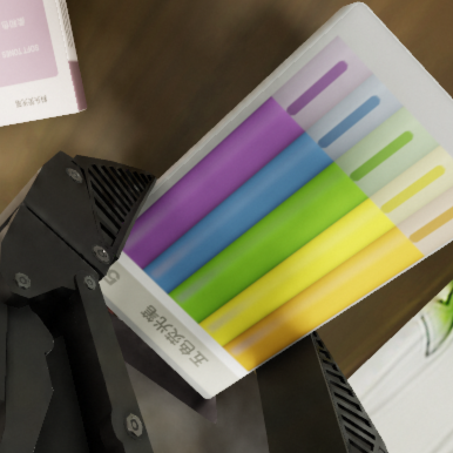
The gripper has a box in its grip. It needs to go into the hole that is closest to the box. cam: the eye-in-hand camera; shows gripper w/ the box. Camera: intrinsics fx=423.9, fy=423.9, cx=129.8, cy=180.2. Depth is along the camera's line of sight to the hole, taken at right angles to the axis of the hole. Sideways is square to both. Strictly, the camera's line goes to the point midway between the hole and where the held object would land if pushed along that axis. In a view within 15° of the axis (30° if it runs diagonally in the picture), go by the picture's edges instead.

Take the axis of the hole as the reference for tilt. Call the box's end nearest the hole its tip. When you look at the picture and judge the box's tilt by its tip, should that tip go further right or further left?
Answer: The tip should go further right.
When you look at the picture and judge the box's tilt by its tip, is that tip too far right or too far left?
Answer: The tip is too far left.
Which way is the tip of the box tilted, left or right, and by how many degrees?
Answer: Left, 10 degrees
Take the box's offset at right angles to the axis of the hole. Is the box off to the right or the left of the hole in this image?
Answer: The left
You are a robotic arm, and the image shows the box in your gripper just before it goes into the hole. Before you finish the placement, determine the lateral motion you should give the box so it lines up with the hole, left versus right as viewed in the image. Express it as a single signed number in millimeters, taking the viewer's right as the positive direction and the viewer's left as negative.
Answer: +4.0 mm
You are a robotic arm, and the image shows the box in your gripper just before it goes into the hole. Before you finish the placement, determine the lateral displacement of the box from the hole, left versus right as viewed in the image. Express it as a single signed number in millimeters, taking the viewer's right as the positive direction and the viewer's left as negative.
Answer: -4.0 mm
